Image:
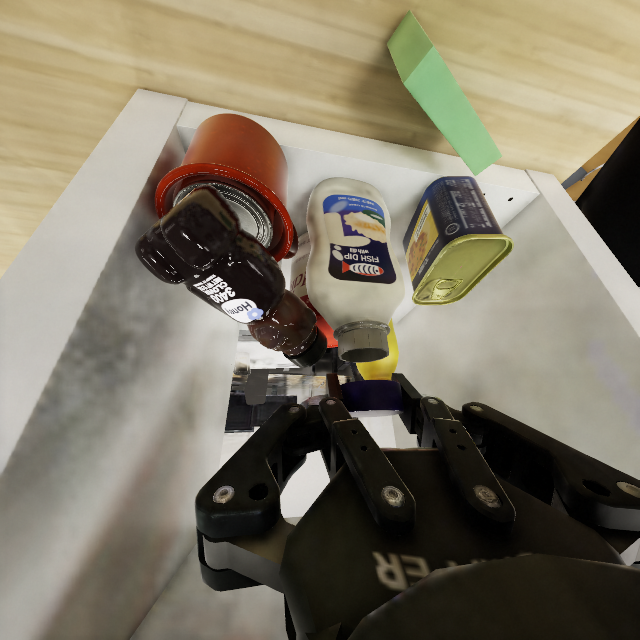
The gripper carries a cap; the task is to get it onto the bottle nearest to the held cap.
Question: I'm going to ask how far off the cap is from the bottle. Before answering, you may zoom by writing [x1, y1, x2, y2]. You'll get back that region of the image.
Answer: [320, 300, 440, 420]
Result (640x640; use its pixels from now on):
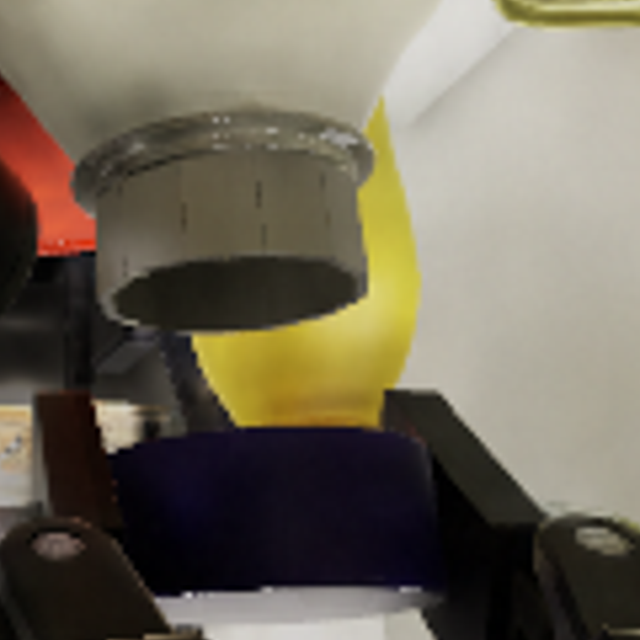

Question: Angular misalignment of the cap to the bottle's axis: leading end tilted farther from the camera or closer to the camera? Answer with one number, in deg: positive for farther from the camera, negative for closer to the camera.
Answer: 2

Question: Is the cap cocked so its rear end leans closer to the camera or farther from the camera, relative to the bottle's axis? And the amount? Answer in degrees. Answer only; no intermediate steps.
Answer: 2° closer

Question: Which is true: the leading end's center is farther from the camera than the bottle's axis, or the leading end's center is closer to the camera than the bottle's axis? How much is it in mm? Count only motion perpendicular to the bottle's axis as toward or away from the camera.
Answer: Unclear from this view: probably between 10.0 mm closer and 0.0 mm. A closer look or another angle would help.
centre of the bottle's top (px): [232, 297]
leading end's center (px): [252, 460]
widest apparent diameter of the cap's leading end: 341 px
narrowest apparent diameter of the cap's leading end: 71 px
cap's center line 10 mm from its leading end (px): [261, 546]
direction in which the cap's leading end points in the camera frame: [-0.01, -0.89, 0.47]
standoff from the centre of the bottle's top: 21.2 mm
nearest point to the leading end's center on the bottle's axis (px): [249, 463]
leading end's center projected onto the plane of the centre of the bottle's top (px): [235, 293]
